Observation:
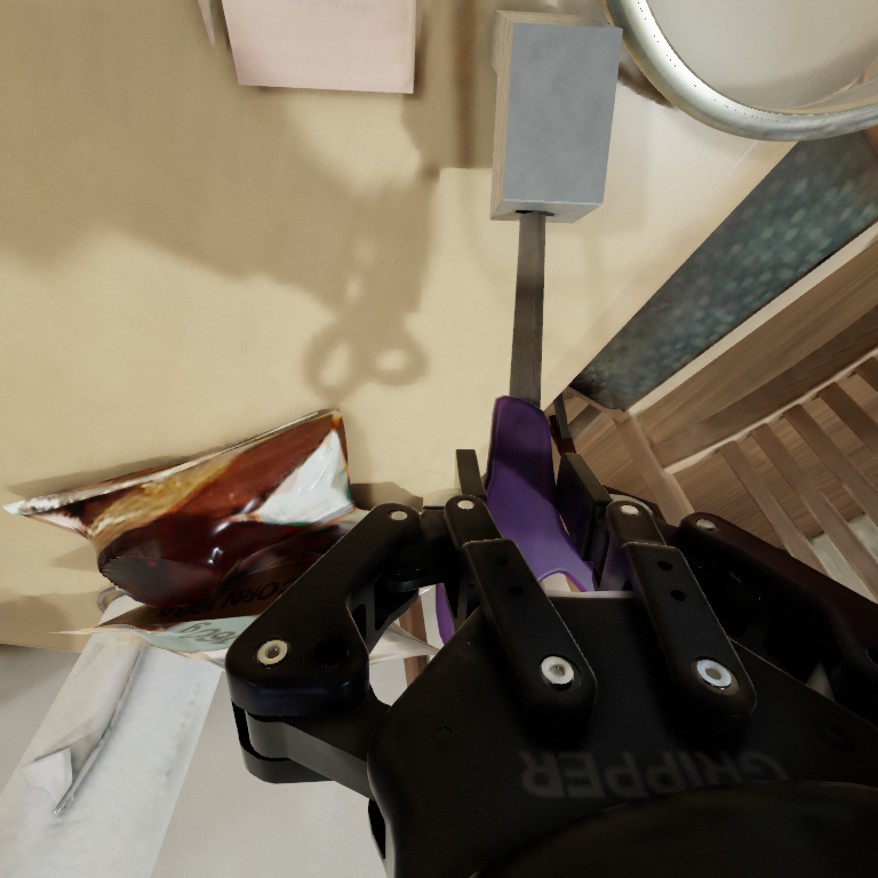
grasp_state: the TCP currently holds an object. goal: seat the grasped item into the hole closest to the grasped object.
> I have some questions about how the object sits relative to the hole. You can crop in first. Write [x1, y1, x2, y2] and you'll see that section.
[460, 180, 610, 330]
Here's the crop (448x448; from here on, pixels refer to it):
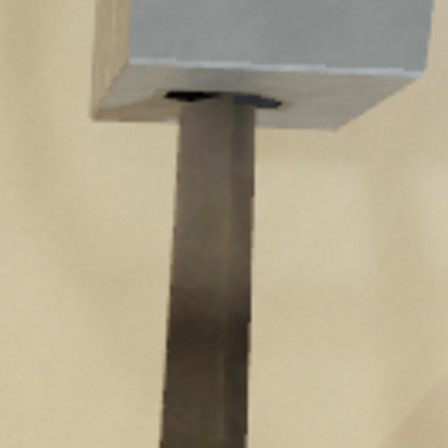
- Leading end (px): (218, 97)
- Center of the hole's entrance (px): (223, 100)
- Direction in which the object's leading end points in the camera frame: [0.00, -0.99, -0.16]
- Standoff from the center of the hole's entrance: 0.5 mm
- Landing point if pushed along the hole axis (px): (218, 92)

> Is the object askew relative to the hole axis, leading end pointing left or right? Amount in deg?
Left, 3°

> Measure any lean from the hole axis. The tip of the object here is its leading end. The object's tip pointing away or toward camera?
away

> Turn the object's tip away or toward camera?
toward

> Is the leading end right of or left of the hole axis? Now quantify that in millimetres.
Left, 0.6 mm

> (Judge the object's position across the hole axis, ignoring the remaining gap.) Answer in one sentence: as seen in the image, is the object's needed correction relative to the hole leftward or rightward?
Its needed correction is rightward.

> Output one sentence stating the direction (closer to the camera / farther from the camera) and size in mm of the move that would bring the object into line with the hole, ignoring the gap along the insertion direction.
Move it 3.9 mm farther from the camera.

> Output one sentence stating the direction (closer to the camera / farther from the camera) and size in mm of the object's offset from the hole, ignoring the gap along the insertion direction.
The object is 3.9 mm closer to the camera.
